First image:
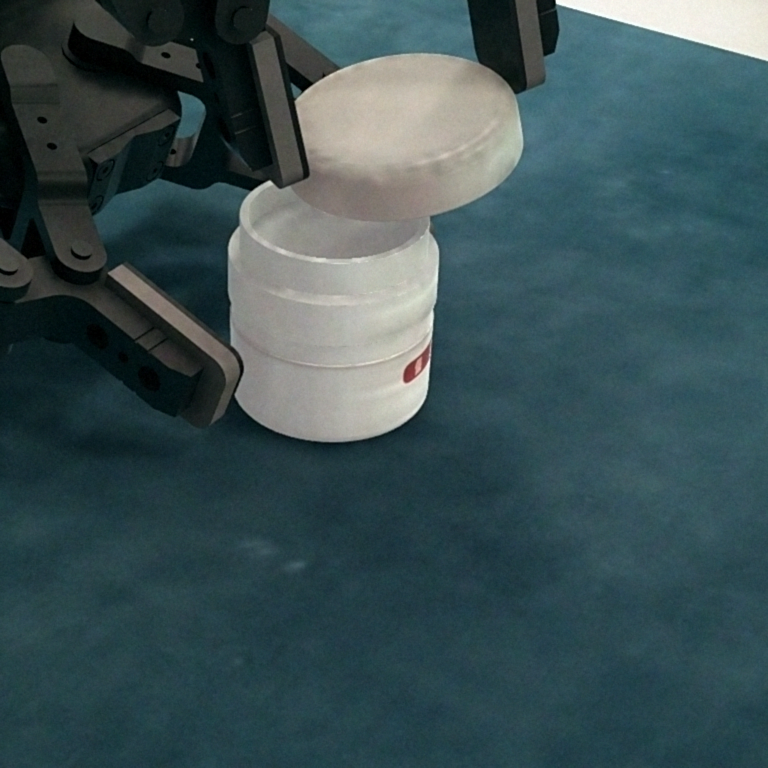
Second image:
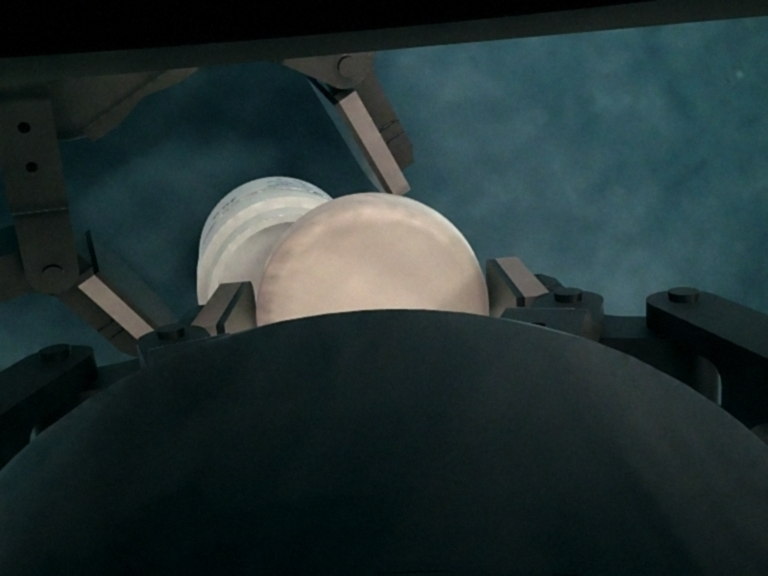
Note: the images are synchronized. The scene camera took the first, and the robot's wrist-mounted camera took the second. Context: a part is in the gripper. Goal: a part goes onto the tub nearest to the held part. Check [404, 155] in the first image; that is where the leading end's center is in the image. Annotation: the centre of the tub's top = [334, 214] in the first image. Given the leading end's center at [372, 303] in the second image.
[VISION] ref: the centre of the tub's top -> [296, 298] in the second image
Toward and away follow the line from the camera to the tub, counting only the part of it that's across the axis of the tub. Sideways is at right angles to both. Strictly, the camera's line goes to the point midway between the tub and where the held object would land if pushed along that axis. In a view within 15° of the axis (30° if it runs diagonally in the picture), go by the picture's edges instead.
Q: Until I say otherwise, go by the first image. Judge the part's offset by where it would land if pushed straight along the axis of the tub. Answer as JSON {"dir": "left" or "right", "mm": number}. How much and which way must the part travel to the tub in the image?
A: {"dir": "left", "mm": 15.5}
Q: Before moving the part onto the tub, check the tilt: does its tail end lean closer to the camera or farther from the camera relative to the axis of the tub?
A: Closer
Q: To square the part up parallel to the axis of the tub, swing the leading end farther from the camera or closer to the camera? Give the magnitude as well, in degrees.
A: Closer, 4°
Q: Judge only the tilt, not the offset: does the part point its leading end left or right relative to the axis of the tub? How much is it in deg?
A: Right, 10°
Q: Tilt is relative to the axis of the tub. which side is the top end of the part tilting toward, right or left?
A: left
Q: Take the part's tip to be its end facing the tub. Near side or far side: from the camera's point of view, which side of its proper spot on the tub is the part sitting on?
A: Far side
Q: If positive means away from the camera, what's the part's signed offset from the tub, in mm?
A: +7.8 mm
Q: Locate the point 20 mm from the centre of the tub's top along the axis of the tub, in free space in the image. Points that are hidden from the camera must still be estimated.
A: [337, 137]
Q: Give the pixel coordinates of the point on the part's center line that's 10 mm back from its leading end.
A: [398, 118]
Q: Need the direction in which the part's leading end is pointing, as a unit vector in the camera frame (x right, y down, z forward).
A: [0.13, 0.78, 0.61]
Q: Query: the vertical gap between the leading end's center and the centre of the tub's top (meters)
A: 0.0120 m
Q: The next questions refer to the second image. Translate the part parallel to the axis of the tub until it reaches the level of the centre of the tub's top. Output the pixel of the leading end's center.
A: [362, 289]
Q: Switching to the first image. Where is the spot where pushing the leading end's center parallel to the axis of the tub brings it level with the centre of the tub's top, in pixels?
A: [401, 200]
